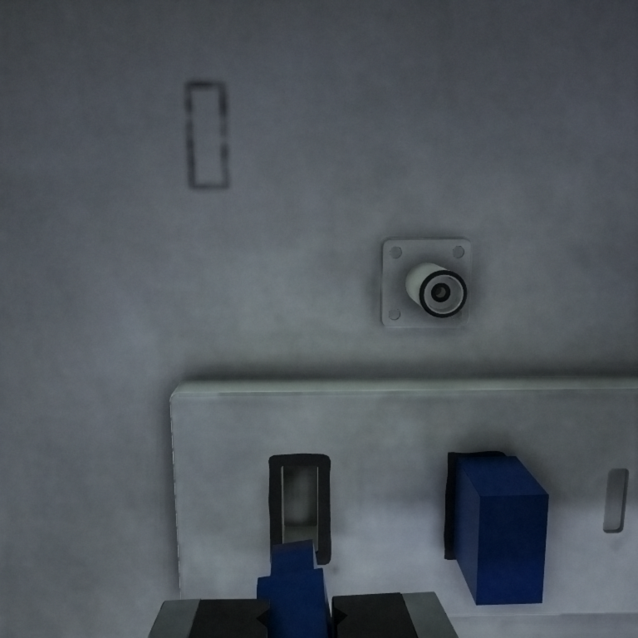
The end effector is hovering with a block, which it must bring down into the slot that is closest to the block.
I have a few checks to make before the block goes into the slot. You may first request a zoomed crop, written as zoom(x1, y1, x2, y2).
zoom(190, 388, 440, 638)
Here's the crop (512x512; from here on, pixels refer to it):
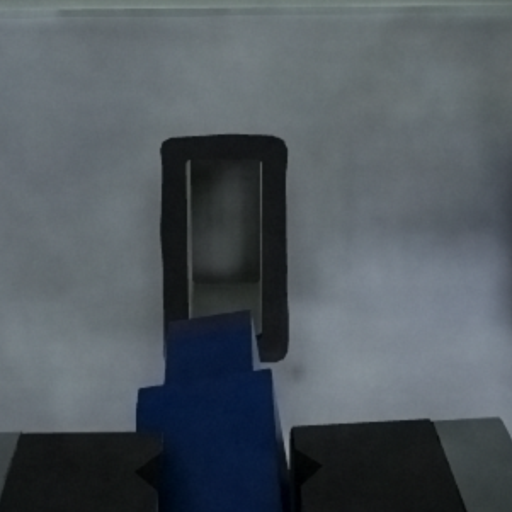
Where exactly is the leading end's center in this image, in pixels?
x=228, y=416
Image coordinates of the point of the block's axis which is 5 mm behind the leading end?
x=228, y=460
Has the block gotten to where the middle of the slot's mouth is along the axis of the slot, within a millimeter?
No
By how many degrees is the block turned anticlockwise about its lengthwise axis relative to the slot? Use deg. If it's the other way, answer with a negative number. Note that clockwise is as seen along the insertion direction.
9
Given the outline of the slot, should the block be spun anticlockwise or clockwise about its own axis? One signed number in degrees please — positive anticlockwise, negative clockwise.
-9
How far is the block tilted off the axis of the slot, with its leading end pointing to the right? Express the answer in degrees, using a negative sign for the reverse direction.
0
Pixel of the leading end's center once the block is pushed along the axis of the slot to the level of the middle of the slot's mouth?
x=229, y=268
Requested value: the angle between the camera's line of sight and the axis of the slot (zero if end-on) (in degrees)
29°
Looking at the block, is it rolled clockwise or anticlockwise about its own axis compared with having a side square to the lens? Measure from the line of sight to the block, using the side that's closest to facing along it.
Anticlockwise
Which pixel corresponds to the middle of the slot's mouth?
x=224, y=251
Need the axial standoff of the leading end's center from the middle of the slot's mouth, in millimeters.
23 mm
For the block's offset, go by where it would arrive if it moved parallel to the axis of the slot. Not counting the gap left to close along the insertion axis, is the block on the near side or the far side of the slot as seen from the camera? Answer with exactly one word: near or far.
far
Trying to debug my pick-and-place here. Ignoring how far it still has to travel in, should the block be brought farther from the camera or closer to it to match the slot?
Closer
